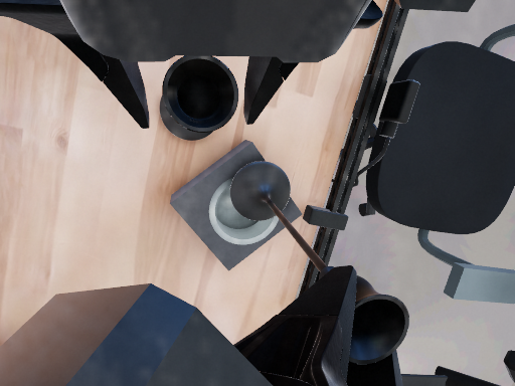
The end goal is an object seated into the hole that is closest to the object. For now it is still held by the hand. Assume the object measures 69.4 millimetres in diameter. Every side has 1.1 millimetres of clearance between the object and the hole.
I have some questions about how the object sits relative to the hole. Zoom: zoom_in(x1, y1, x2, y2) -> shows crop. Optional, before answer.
zoom_in(170, 110, 360, 300)
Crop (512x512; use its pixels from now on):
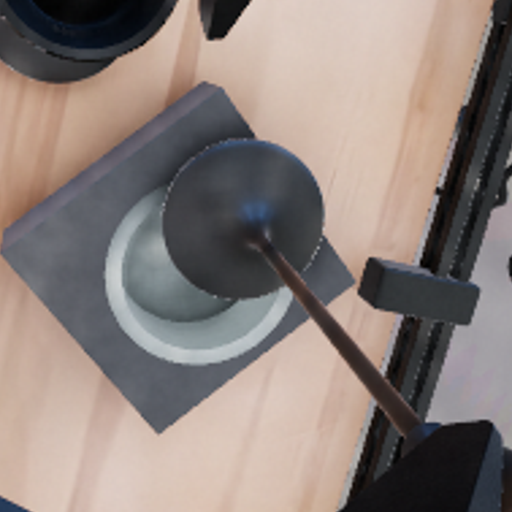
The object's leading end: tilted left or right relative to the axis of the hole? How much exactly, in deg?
Right, 2 degrees
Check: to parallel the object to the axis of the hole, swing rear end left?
No
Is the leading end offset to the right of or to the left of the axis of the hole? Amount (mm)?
Right, 15.5 mm
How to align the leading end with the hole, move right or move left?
Left
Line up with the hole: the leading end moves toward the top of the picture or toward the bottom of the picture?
Down
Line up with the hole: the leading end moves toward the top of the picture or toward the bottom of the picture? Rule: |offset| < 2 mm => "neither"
Down
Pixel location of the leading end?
(243, 219)
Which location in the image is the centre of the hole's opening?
(204, 272)
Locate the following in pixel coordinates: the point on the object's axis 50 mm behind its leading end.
(271, 253)
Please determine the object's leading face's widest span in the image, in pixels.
164 px
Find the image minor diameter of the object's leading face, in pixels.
155 px
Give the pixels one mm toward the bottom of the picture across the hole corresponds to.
2.2
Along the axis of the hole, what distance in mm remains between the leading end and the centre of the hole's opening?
Can't tell exactly at this size: about 0 to 36 mm. A closer look would help.
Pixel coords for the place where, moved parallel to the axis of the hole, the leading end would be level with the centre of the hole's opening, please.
(239, 215)
